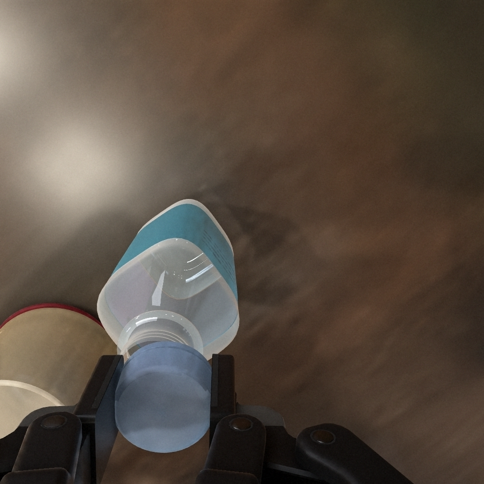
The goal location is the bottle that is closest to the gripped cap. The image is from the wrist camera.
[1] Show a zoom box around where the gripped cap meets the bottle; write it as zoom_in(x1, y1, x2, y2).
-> zoom_in(80, 240, 280, 440)
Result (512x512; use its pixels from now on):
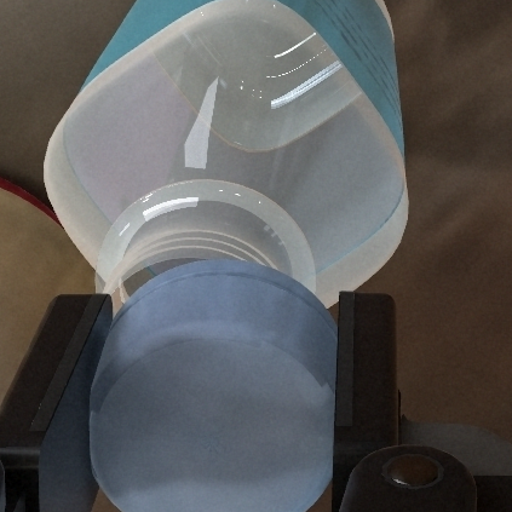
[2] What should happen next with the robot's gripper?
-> Move the gripped cap 4.9 mm to the left and 3.0 mm further from the camera. Then push it straight on.
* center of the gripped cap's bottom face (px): [225, 365]
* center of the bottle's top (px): [192, 340]
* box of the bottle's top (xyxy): [91, 249, 291, 427]
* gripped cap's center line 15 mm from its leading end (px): [213, 437]
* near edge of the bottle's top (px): [210, 251]
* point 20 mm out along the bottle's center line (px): [170, 428]
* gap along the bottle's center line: 9.5 mm
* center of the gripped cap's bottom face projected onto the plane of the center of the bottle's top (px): [232, 327]
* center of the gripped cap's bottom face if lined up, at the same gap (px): [182, 379]
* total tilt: 1°
